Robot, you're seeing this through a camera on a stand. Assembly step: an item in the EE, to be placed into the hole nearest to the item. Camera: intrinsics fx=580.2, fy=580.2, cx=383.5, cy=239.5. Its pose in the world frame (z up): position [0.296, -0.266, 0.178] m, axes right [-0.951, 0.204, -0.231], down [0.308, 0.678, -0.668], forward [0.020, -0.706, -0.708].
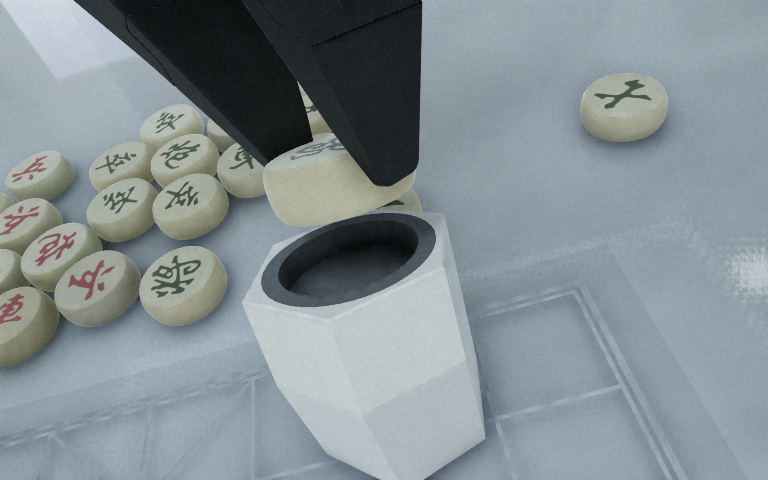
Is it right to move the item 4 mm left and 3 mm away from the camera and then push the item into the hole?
No. Swing the item's rear end 6.0° towards the camera, pivoting on its leading end. Then make that move, and guide it straight in.

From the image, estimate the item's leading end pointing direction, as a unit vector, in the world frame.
[0.03, 0.43, -0.90]

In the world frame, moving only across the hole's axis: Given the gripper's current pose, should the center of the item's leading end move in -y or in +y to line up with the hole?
-y

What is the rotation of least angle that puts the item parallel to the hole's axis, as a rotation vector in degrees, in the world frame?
[-6, -1, -1]

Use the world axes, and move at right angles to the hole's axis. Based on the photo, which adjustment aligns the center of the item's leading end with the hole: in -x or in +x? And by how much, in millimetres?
+x, 4 mm

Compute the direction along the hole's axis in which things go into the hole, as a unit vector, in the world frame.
[0.04, 0.33, -0.94]
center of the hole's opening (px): (347, 254)
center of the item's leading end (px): (348, 198)
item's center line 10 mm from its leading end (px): (335, 159)
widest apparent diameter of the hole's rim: 146 px
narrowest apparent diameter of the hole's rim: 64 px
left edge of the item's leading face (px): (279, 219)
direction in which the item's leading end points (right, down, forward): [0.27, 0.90, 0.34]
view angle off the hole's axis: 64.0°
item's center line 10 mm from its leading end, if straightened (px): (336, 160)
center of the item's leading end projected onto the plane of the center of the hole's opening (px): (365, 255)
